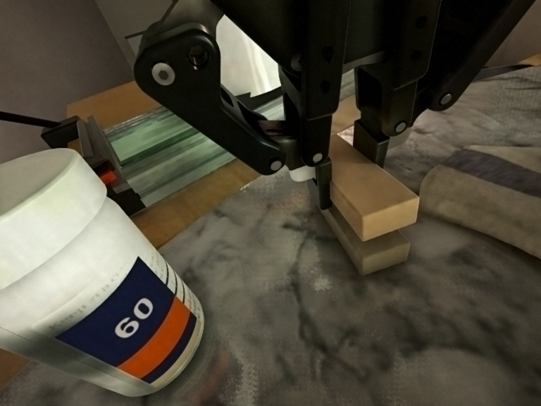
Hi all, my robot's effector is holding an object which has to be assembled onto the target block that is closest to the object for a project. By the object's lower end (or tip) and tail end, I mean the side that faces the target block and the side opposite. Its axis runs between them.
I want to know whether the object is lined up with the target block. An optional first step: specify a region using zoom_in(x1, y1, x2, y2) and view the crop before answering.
zoom_in(260, 120, 470, 330)
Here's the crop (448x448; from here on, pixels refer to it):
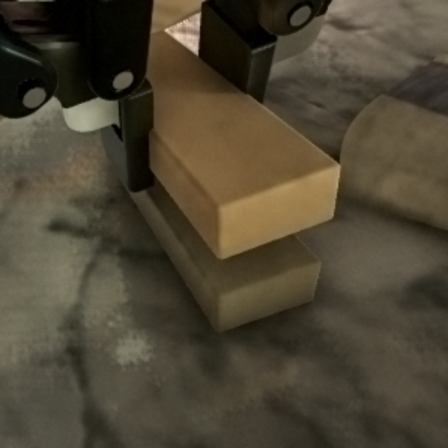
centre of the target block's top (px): [189, 178]
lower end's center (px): [188, 144]
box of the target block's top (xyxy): [99, 99, 324, 299]
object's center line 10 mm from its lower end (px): [185, 112]
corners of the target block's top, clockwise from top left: [99, 122], [171, 99], [324, 262], [217, 299]
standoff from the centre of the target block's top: 12.2 mm
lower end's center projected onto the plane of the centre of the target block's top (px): [188, 179]
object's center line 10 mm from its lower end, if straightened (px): [187, 112]
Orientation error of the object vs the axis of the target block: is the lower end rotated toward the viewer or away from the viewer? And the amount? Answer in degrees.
1° toward
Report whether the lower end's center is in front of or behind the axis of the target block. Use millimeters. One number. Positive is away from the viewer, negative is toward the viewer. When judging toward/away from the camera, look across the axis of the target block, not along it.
-0.5
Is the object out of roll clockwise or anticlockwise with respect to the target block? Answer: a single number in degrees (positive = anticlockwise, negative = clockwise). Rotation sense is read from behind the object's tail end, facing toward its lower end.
0
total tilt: 3°
